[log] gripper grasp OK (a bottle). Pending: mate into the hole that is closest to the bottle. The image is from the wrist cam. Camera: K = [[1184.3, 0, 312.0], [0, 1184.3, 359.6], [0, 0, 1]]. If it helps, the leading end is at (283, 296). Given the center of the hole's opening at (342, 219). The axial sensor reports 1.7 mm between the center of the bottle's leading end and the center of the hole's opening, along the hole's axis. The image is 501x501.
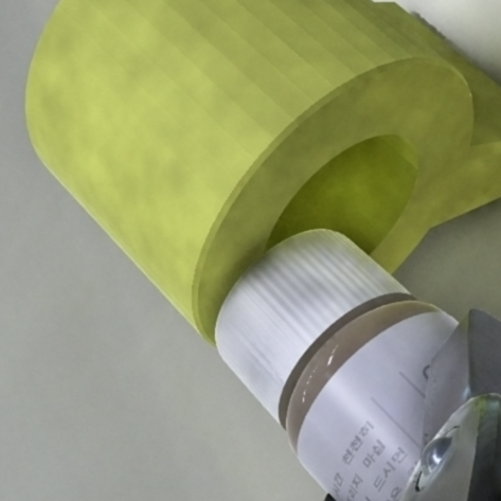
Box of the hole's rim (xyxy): [262, 134, 418, 297]
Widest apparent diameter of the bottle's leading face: 174 px
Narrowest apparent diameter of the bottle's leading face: 92 px
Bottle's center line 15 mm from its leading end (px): (362, 375)
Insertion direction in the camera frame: [-0.63, -0.66, 0.41]
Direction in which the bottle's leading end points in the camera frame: [-0.61, -0.63, 0.48]
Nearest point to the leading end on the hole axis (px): (351, 227)
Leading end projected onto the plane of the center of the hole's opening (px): (274, 287)
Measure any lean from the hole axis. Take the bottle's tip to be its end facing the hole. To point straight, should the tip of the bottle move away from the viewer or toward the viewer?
toward
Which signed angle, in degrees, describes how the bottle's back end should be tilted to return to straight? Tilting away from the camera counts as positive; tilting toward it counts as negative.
+4°
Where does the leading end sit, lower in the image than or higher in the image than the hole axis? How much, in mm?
11.6 mm lower
